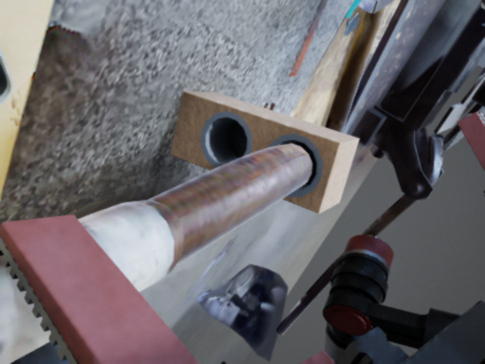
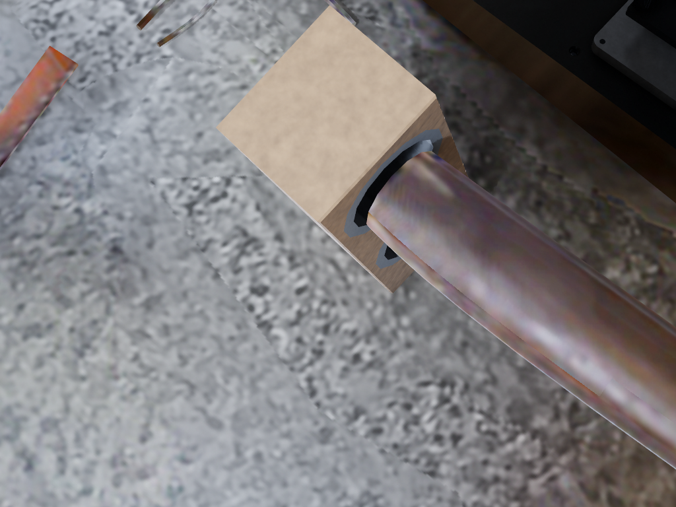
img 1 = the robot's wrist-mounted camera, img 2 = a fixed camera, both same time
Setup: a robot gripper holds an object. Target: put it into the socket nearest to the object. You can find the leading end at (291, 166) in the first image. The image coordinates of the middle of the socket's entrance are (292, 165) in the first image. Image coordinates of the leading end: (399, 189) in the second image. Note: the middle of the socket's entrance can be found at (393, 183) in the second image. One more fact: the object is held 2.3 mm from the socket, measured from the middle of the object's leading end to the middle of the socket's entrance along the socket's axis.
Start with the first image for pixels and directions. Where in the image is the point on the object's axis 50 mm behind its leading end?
(251, 184)
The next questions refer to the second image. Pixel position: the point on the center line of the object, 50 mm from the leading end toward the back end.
(552, 309)
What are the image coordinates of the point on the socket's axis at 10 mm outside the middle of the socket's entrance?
(421, 208)
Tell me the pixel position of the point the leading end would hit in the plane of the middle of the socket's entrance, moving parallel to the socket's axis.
(393, 184)
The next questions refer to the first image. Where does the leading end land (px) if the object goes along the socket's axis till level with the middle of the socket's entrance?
(292, 165)
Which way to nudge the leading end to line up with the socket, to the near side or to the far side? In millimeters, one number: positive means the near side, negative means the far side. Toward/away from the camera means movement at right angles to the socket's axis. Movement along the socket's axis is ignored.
0
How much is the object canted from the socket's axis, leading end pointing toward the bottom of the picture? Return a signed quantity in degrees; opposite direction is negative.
-4.0
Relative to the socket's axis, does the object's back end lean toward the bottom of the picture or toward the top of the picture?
down
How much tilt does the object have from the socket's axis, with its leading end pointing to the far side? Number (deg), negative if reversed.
0.2
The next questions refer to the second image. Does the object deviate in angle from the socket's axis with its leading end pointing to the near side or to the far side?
far side
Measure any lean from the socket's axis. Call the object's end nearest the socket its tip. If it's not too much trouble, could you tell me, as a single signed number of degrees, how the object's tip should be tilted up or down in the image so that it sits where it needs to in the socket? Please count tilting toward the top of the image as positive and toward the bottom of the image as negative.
+3.4°
